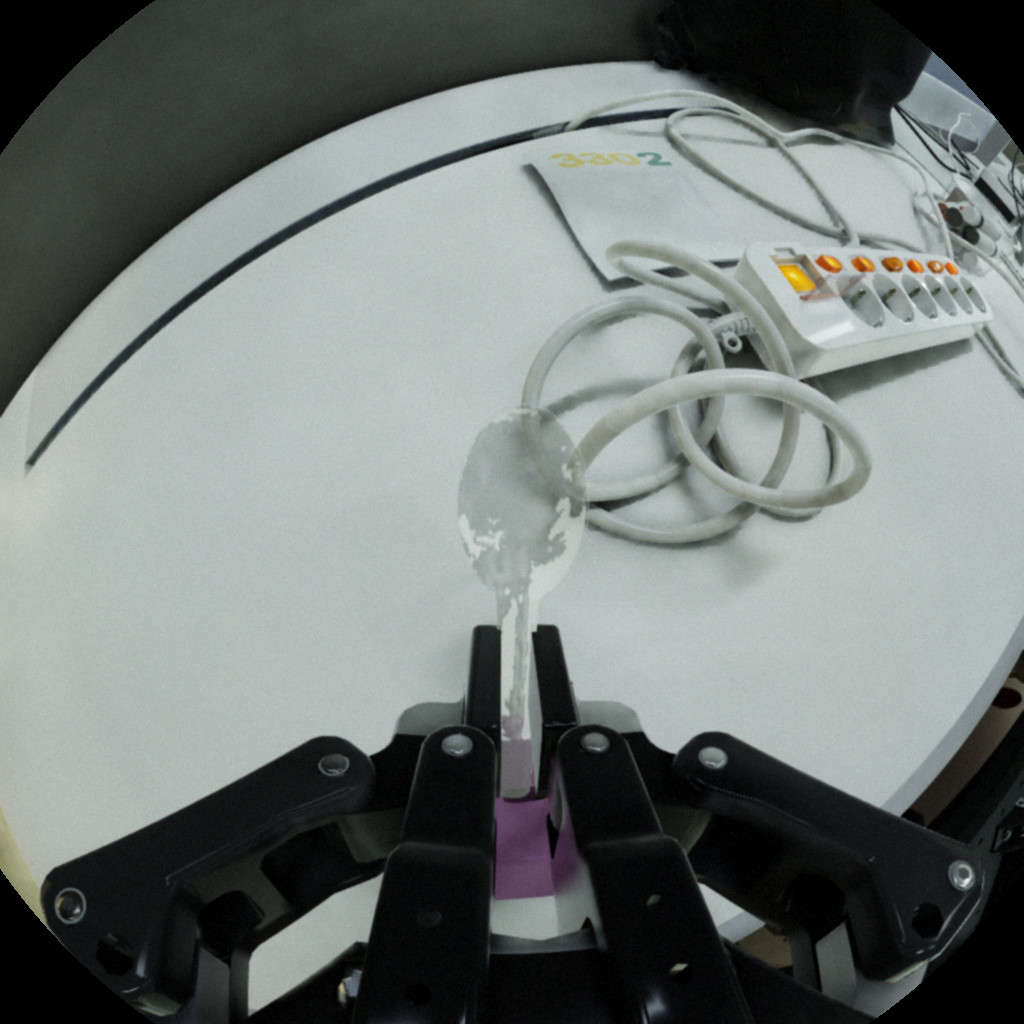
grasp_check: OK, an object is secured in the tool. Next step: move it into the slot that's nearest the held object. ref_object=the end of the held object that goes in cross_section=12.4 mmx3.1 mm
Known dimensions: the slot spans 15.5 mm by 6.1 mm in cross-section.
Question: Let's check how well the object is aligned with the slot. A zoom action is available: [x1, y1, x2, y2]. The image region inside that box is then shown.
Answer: [420, 730, 560, 870]
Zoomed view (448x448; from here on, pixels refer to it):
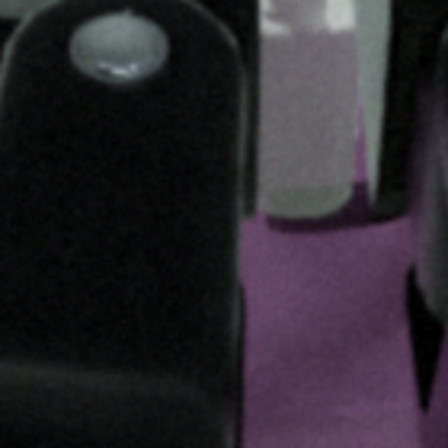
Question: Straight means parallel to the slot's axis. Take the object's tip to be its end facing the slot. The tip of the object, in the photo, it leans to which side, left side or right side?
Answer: left
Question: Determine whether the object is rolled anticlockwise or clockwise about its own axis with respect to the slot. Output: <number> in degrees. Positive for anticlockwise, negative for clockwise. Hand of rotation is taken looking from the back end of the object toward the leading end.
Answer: -7
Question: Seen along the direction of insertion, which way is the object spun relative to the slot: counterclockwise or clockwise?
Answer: It's spun clockwise.
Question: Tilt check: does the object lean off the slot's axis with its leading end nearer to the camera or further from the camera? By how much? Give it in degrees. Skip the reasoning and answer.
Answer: Further, 4°
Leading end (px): (288, 210)
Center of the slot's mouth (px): (340, 206)
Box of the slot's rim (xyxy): [266, 176, 415, 233]
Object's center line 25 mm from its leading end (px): (295, 61)
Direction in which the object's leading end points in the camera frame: [-0.03, 0.95, 0.30]
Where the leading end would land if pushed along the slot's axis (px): (289, 213)
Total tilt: 13°
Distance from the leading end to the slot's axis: 5.3 mm
